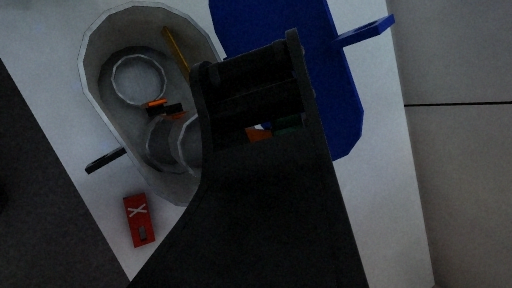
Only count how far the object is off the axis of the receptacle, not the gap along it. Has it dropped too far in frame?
No

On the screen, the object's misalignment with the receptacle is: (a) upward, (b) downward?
(a) upward

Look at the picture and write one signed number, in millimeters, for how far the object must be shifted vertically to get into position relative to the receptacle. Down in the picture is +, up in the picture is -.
+9 mm

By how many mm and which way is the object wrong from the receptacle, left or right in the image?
5 mm right

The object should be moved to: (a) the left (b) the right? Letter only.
a
